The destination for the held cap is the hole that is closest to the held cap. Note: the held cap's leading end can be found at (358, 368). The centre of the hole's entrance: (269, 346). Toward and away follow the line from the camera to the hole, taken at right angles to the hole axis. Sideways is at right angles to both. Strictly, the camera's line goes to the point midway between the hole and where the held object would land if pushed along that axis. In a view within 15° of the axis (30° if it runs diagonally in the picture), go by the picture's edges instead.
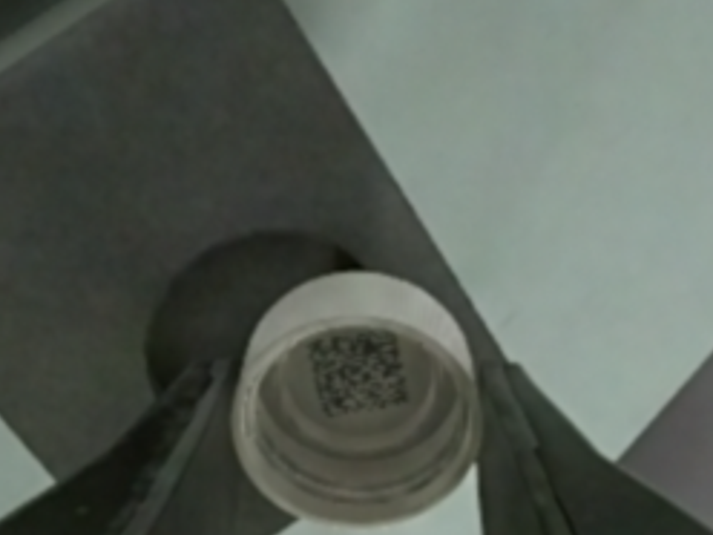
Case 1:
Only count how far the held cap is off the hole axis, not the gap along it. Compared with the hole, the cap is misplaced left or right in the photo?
Right

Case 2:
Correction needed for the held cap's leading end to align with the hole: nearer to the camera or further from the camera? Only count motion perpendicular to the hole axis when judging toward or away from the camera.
Nearer

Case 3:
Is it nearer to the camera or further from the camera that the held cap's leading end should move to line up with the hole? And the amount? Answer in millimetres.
Nearer, 4.2 mm
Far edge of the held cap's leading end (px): (398, 456)
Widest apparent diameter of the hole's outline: 248 px
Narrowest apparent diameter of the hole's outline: 221 px
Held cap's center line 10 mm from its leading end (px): (356, 409)
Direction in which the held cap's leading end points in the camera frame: [0.03, -0.38, 0.93]
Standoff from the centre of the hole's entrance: 9.2 mm
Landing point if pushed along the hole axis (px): (342, 340)
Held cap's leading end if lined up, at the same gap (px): (281, 375)
